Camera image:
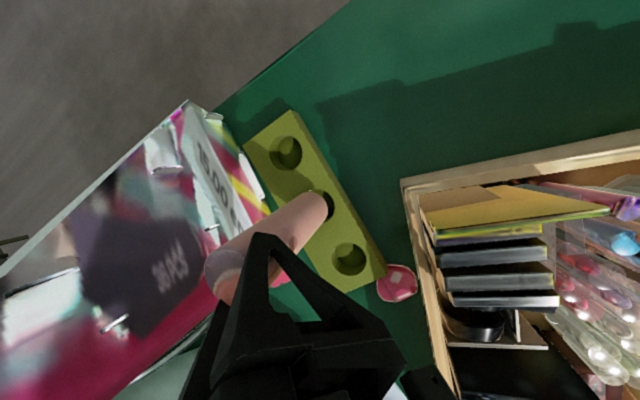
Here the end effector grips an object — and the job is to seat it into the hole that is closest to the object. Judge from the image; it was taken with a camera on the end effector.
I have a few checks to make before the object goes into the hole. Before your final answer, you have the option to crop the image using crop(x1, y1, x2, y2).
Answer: crop(260, 150, 360, 250)
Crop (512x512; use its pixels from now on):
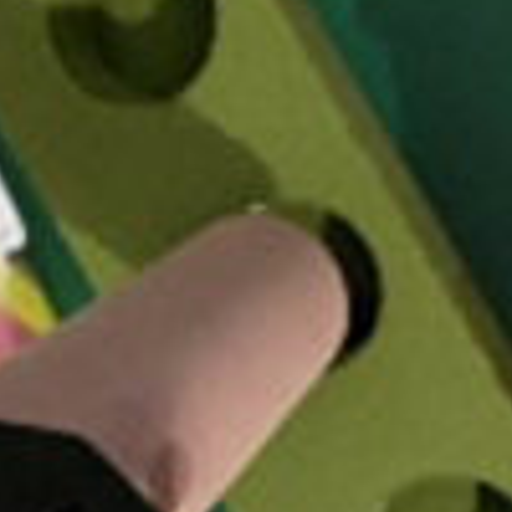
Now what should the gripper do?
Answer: Swing the object's back end 4.4° toward the top of the picture, pivoting on its leading end. Shift the object 1.3 mm to the right and 1.5 mm toward the bottom of the picture. Then slide it straight in.
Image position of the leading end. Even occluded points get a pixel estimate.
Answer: (261, 301)
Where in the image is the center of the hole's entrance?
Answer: (292, 289)
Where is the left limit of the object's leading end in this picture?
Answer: (176, 295)
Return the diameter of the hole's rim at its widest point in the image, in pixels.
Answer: 183 px
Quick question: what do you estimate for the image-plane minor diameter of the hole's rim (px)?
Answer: 170 px
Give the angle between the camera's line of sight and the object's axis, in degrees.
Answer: 25.8°
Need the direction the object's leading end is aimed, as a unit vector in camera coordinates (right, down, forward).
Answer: [0.29, -0.26, 0.92]
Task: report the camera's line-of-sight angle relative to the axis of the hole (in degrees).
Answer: 20.1°
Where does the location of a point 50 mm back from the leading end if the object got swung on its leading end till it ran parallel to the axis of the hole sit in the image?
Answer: (167, 370)
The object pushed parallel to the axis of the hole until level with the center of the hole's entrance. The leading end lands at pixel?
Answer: (286, 282)
